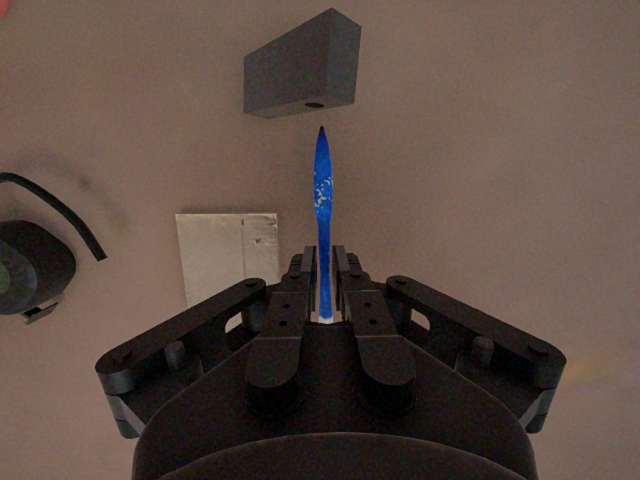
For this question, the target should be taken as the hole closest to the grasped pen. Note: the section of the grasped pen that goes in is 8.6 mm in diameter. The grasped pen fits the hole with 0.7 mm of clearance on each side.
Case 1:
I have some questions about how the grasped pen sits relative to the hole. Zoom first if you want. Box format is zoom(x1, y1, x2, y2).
zoom(270, 80, 390, 200)
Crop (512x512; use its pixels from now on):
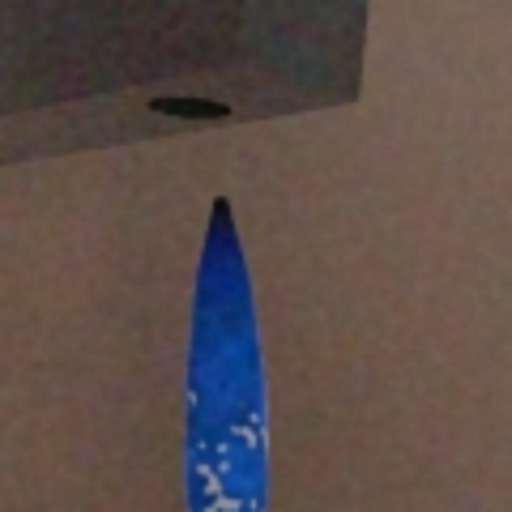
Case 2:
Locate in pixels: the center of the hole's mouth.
x=189, y=108
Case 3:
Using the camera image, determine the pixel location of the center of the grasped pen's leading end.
x=220, y=196
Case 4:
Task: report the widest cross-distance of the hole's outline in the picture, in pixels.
86 px
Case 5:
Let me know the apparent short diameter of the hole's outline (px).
21 px
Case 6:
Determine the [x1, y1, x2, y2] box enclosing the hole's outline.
[146, 96, 231, 118]
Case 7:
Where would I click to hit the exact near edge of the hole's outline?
x=189, y=96
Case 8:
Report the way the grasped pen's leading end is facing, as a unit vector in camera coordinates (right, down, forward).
[-0.02, -0.97, -0.25]
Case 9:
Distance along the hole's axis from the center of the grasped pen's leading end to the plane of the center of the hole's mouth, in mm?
8.5 mm
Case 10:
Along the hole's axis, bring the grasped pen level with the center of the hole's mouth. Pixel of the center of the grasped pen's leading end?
x=226, y=122
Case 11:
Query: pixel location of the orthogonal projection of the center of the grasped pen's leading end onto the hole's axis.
x=184, y=185
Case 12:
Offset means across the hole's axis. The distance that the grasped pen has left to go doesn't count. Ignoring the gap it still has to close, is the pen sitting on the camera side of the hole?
No
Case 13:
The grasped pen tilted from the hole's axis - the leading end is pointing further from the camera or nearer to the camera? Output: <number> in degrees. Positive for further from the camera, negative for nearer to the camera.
-1
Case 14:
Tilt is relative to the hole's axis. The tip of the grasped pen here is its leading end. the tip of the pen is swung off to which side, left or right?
left
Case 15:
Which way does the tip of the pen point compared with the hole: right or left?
Left
